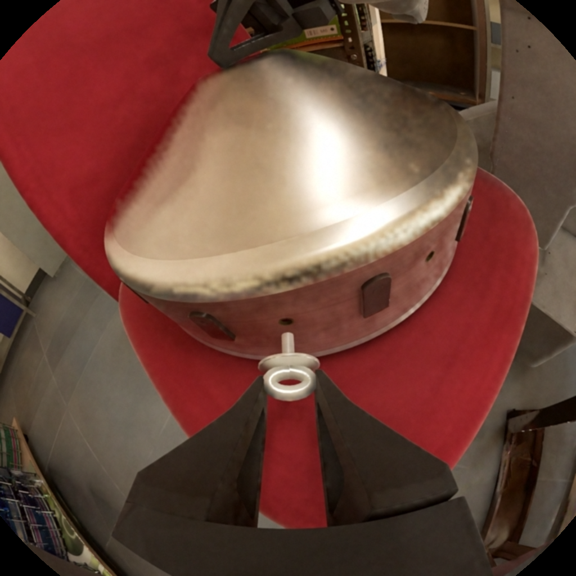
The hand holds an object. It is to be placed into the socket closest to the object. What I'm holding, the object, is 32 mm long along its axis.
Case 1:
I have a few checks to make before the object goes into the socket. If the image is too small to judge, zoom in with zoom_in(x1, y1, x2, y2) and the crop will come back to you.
zoom_in(220, 290, 330, 400)
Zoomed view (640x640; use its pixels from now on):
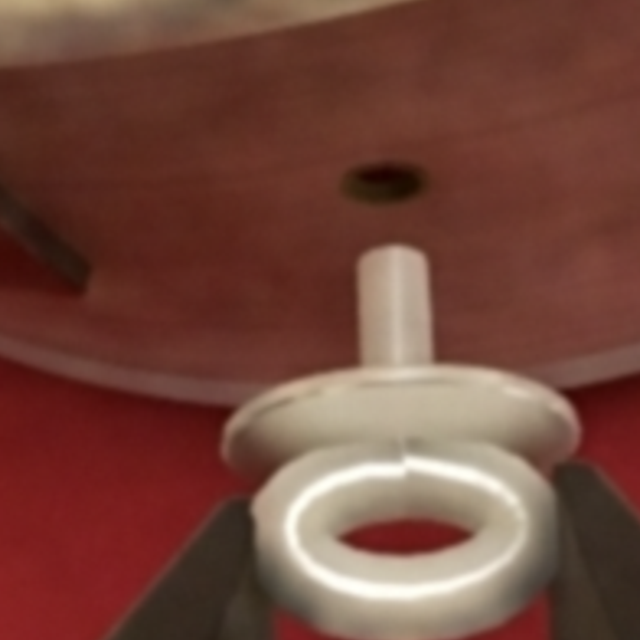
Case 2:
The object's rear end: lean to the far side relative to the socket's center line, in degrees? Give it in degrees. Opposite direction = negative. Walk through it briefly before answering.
Leading end at (392, 263)
30 mm back along its center line: (409, 622)
If it were straight, that would be at (414, 629)
The difference has a component of 5.9 px to the near side
At about 2.04 px/mm, that's 5.9 / 2.04 = 2.9 mm
Its rear end leans asin(2.9 / 30) = 6° that way, so its leading end points to the far side
=> -6
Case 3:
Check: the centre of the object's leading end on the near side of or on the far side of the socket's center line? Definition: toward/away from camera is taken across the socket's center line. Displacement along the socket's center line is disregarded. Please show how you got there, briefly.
Leading end at (392, 263), socket at (384, 186)
Gap along the axis ≈ 8.4 mm
Pushed straight in, it lands at (386, 171)
Its miss has a component of 15.0 px to the near side
Scale that way ≈ 5.2 px/mm
Offset = 15.0 / 5.2 = 2.9 mm
=> Near side
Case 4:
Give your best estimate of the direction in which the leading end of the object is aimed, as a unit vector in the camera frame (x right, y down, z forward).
[-0.04, -0.77, 0.63]
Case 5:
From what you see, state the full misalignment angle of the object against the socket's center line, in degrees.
6°
